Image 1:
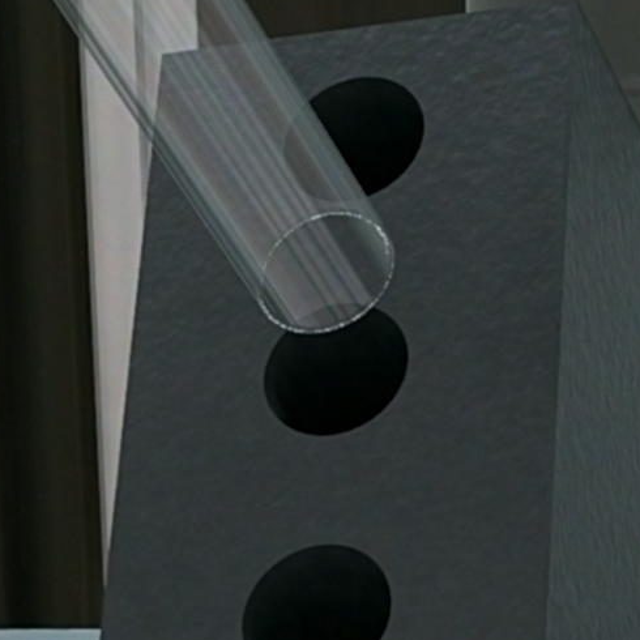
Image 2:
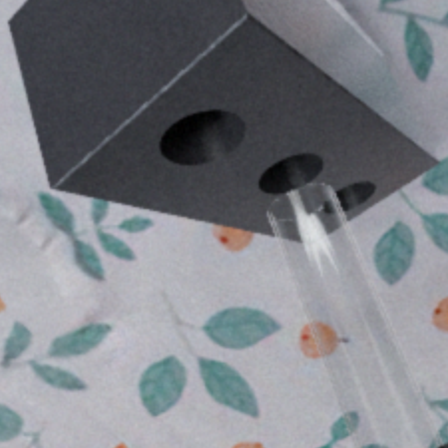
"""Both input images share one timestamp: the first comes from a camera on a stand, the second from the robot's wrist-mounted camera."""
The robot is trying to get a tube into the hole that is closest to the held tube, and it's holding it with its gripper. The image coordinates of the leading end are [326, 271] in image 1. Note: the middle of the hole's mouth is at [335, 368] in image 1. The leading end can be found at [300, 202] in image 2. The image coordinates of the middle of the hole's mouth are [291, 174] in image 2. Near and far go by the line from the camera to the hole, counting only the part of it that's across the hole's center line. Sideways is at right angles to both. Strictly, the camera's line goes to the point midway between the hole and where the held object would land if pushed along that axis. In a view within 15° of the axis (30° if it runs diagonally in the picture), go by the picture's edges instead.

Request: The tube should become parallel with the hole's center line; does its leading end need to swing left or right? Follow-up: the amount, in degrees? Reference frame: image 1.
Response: 0°
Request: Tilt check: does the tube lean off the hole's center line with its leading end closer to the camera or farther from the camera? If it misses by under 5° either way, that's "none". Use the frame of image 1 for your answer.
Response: none
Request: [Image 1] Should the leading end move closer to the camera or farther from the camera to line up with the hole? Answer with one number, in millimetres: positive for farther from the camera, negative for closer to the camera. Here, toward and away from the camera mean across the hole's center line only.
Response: -4.8
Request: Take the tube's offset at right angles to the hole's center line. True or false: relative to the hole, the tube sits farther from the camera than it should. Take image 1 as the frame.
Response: True
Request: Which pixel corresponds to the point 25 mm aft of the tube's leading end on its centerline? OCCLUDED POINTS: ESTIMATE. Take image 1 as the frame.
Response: [260, 170]
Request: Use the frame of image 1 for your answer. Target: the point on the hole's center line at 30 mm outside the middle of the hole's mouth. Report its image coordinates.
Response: [261, 254]
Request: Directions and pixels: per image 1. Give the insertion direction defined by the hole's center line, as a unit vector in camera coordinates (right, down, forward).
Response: [0.28, 0.53, 0.80]
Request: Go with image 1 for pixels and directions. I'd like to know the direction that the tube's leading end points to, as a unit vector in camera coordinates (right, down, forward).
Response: [0.29, 0.54, 0.79]
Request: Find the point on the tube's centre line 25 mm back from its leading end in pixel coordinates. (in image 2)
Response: [333, 283]
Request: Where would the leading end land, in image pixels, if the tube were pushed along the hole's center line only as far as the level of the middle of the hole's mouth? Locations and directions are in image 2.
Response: [284, 164]
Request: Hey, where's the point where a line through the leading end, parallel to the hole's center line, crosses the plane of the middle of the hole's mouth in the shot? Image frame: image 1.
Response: [357, 321]
